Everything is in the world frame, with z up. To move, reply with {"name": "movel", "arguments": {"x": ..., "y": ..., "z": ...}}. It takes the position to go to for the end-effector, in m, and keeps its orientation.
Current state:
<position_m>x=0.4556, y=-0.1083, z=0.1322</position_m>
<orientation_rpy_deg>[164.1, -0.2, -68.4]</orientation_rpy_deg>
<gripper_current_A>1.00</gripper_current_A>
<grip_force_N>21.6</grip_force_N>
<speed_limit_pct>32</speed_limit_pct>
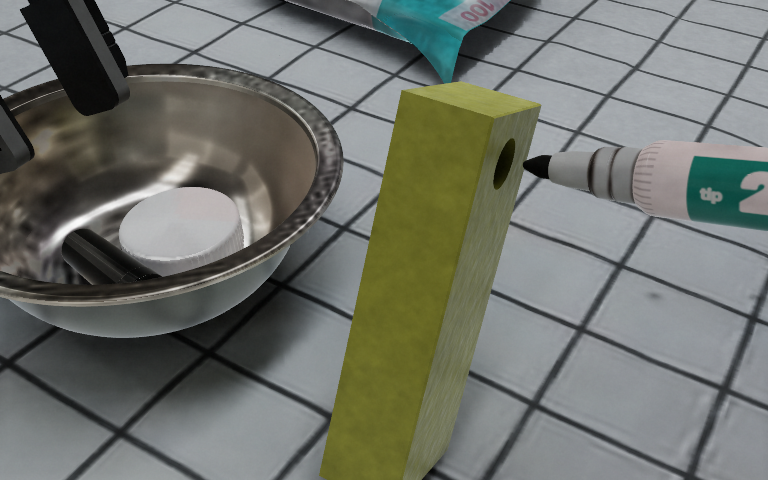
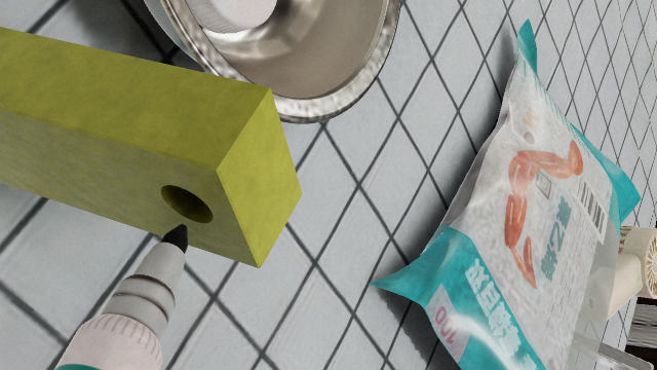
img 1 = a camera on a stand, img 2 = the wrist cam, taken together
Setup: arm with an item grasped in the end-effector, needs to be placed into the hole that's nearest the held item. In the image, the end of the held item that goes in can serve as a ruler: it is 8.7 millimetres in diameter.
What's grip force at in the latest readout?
21.6 N

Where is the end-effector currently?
x=0.4556, y=-0.1083, z=0.1322
